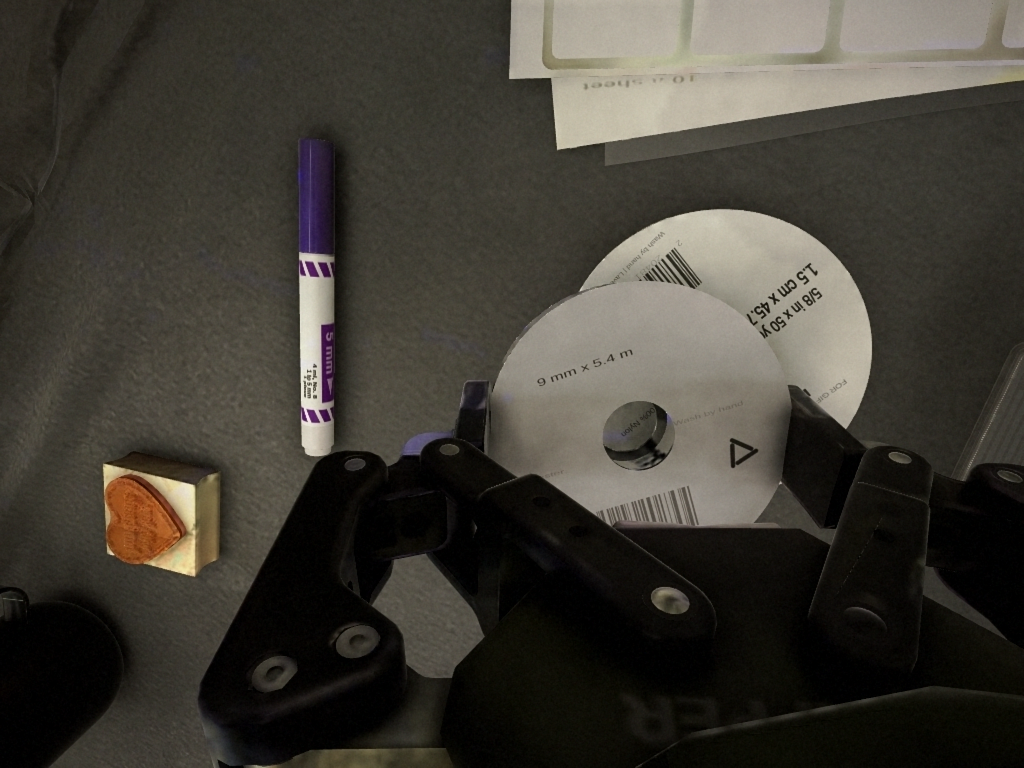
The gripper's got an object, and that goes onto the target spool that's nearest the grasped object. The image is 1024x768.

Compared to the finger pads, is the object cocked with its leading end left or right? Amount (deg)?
0 degrees

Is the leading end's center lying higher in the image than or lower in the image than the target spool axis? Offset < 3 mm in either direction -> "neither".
Lower

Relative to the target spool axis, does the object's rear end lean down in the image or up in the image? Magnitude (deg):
Up, 3 degrees

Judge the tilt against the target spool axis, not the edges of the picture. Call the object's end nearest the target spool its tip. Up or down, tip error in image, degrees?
Down 3°

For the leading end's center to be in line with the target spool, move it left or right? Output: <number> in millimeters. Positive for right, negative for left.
+27

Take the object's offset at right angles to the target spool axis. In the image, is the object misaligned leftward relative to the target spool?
Yes

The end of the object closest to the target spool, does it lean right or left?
It leans left.

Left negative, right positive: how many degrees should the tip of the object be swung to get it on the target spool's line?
10°

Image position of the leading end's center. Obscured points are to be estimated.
(624,419)

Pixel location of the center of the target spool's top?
(708,364)

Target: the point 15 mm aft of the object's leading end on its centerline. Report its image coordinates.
(634,433)

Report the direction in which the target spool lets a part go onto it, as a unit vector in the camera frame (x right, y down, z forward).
[0.17, -0.24, 0.96]

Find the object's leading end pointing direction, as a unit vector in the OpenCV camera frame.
[0.00, -0.19, 0.98]

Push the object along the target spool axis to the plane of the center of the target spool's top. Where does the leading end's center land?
(622,398)
